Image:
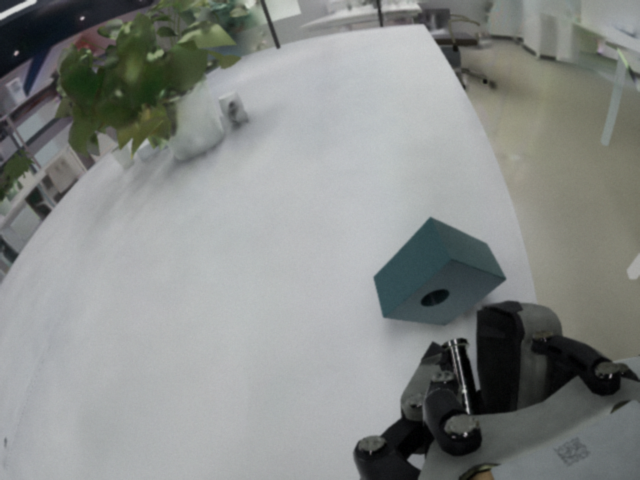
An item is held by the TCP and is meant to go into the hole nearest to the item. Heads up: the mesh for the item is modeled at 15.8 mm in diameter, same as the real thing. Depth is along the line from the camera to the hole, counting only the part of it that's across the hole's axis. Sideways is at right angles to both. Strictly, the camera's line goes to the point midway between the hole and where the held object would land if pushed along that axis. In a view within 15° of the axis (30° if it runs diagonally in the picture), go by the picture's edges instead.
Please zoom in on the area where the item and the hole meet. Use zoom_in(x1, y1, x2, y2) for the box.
zoom_in(390, 260, 610, 480)
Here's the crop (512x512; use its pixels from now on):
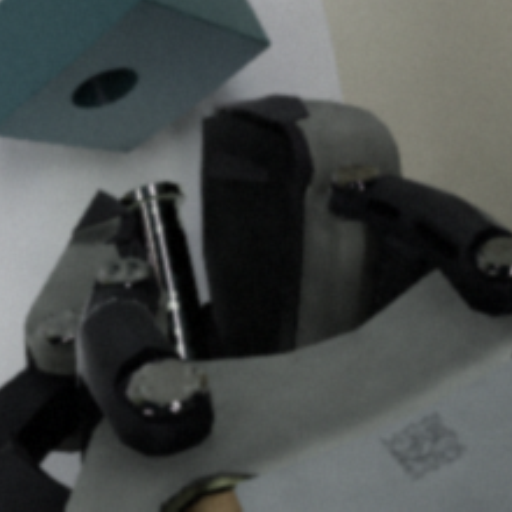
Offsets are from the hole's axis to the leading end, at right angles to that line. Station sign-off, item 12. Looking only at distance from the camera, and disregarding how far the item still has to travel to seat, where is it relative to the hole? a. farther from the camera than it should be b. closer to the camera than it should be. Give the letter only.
b
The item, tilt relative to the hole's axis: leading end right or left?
Right
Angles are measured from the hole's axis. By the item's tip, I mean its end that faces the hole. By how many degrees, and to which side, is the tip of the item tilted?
5° to the right
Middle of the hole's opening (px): (105, 89)
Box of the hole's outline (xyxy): [71, 68, 138, 108]
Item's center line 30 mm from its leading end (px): (175, 327)
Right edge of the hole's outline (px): (138, 75)
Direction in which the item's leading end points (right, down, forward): [0.01, -0.72, 0.69]
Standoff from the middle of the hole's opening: 33.0 mm
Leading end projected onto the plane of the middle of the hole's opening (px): (106, 73)
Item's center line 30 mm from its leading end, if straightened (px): (187, 324)
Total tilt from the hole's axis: 6 degrees
